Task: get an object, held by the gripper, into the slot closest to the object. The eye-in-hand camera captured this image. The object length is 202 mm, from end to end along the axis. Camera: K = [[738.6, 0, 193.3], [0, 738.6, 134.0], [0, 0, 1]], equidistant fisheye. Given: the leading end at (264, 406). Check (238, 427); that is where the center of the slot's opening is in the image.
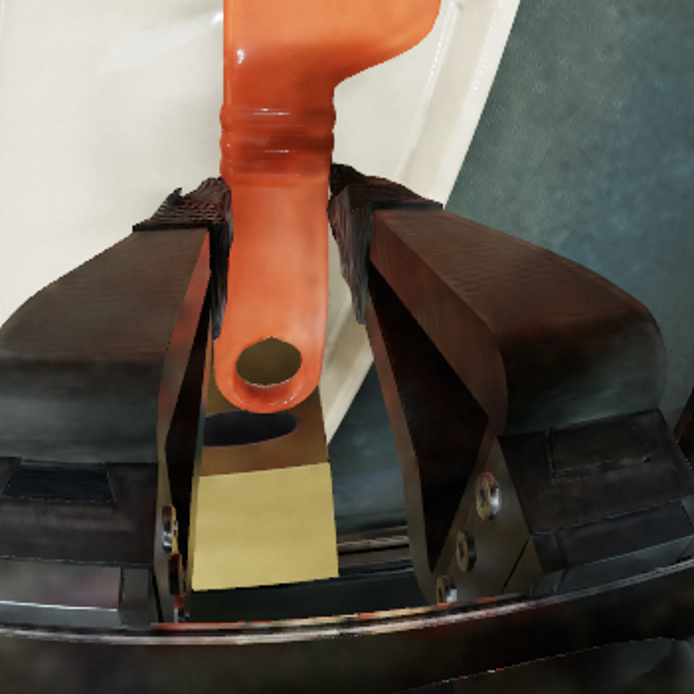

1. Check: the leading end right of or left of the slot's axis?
Right
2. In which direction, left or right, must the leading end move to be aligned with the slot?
Left
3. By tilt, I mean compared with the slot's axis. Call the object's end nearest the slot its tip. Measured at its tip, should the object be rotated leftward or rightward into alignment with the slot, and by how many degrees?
Rightward, 11°
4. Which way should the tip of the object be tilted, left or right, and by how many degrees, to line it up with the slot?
Right, 11 degrees
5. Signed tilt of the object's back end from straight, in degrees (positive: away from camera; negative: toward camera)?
+3°
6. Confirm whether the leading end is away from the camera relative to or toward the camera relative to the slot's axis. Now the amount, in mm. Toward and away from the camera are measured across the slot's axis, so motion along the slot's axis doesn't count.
Away, 4.4 mm
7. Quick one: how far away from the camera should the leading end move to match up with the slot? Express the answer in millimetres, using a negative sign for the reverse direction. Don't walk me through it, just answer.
-4.4
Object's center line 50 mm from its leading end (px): (279, 234)
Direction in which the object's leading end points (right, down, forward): [-0.01, 0.91, 0.42]
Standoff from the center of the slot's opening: 0.8 mm
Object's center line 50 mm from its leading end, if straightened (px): (234, 246)
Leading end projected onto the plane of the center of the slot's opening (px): (264, 408)
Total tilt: 11°
